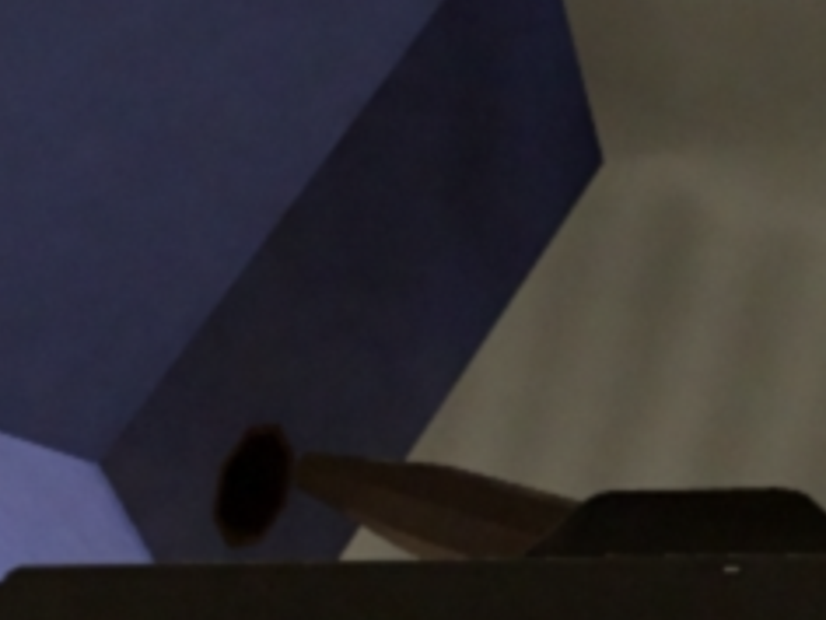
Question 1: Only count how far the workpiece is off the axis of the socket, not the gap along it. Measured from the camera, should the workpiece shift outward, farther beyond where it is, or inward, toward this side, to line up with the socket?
Outward

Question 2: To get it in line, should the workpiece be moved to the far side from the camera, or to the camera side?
To the far side from the camera, 2.1 mm.

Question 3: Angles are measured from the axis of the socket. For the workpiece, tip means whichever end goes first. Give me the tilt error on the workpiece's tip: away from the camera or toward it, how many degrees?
Away from the camera, 6°

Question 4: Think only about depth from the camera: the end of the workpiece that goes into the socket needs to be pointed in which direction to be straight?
Toward the camera

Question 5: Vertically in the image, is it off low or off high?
High
